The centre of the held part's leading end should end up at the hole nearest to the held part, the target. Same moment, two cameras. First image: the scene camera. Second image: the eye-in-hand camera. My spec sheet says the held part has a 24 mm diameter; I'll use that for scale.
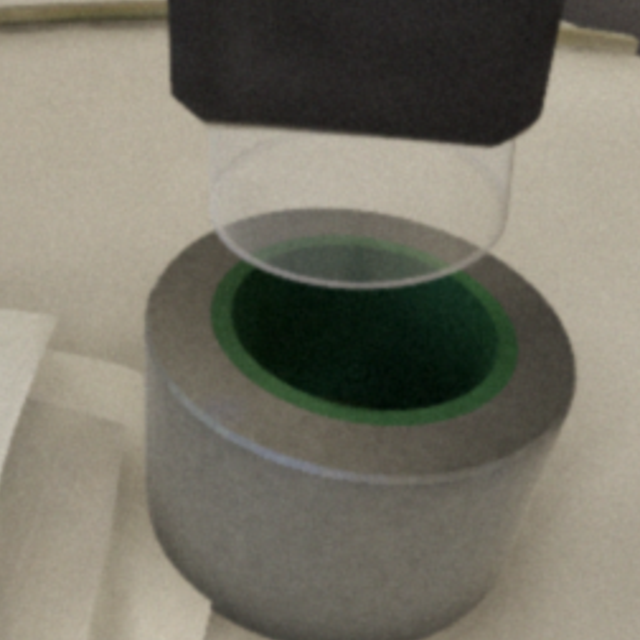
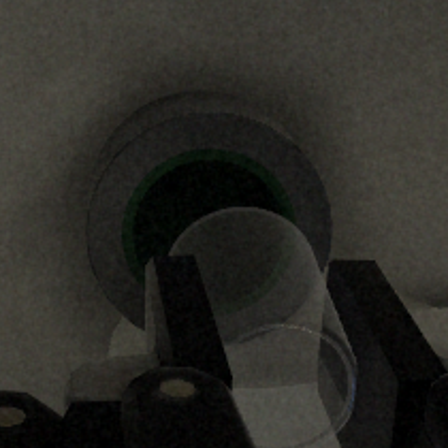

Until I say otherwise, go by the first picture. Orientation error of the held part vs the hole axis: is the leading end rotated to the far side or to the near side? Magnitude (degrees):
Far side, 4 degrees

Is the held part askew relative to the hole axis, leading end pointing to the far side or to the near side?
Far side

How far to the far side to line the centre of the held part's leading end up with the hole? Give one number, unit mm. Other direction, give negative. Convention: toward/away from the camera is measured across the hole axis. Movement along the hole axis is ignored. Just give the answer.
4

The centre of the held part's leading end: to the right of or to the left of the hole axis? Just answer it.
Left

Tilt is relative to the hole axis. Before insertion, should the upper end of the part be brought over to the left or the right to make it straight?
right

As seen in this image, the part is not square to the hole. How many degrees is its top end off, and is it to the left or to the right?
7 degrees, to the left
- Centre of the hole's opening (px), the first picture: (367,318)
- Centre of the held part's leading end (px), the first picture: (358,198)
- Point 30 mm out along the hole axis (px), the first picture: (438,11)
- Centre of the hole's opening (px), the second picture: (208,233)
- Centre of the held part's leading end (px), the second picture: (239,278)
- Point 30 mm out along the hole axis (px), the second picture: (224,290)
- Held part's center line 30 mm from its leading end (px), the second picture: (274,374)
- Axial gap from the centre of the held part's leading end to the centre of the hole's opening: 14 mm
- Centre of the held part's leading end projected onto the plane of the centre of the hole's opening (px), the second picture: (230,251)
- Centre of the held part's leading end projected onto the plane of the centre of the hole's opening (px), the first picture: (332,338)

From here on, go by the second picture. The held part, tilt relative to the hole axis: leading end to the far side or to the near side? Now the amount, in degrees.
Near side, 8 degrees

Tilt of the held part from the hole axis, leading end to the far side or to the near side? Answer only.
Near side

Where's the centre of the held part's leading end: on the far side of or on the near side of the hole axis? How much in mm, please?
Far side, 4 mm

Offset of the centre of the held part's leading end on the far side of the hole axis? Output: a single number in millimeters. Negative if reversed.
4
